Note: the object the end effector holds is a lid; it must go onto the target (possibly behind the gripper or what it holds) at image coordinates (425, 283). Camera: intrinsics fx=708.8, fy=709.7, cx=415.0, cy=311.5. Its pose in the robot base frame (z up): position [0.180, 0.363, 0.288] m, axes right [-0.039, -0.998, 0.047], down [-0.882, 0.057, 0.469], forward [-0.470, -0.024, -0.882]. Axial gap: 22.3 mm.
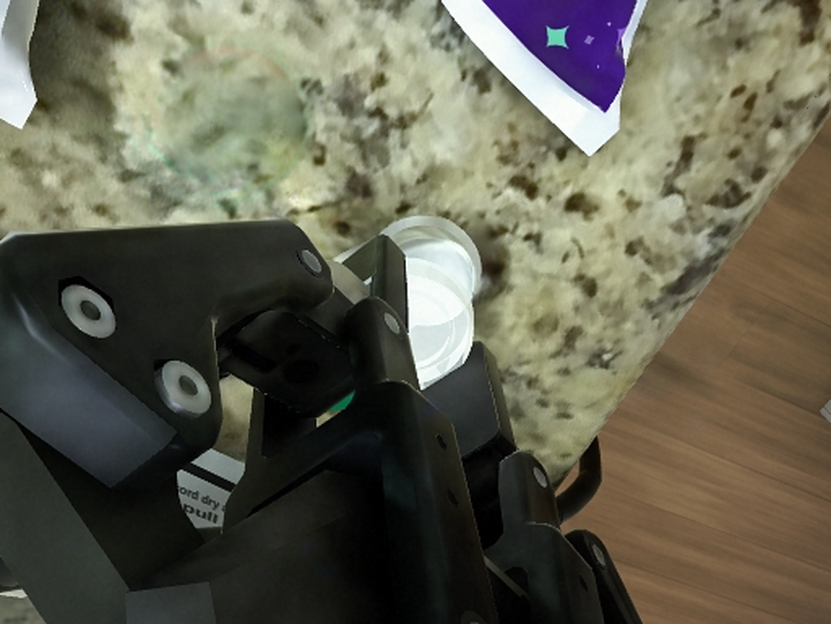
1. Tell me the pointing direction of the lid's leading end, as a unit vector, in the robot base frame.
[0.04, -0.07, -1.00]

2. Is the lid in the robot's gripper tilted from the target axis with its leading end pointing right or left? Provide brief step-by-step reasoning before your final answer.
Leading end at (405, 318)
10 mm back along its center line: (404, 341)
If it were straight, that would be at (407, 340)
The difference has a component of 3.2 px left
At about 4.48 px/mm, that's 3.2 / 4.48 = 0.7 mm
Its tail end leans asin(0.7 / 10) = 4° that way, so its leading end points right
So: right

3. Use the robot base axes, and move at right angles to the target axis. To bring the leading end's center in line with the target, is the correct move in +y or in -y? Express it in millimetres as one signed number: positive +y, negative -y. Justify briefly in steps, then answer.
Move right ≈ 5.8 mm, along [0.06, -1.00, 0.00]
Move away from the camera ≈ 2.2 mm, along [-1.00, -0.06, 0.00]
y: 5.8 × -1.0 + 2.2 × -0.06 = -5.9 mm
So: -5.9

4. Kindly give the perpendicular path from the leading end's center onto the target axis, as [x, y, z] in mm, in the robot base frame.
[-1.8, -5.9, 0.0]

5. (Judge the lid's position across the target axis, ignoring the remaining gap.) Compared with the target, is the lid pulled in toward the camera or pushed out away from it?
Pulled in

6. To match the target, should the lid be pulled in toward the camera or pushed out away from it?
Pushed out

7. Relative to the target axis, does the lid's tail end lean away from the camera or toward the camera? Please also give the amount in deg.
2 deg away

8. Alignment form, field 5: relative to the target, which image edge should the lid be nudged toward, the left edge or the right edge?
Right edge

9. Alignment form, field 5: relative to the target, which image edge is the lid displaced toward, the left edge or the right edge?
Left edge

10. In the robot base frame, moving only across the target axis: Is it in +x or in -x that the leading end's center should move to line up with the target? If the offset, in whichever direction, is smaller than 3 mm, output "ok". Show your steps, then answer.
Move right ≈ 5.8 mm, along [0.06, -1.00, 0.00]
Move away from the camera ≈ 2.2 mm, along [-1.00, -0.06, 0.00]
x: 5.8 × 0.06 + 2.2 × -1.0 = -1.9 mm
So: ok

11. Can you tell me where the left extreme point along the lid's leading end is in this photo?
(337, 323)

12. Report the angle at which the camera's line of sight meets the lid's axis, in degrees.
31

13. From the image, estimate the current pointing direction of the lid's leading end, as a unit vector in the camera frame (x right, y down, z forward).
[0.02, -0.51, 0.86]

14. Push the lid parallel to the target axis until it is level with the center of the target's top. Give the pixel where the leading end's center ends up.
(402, 278)

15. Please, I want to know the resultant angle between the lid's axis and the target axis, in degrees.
5

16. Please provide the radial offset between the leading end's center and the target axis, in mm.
6.2
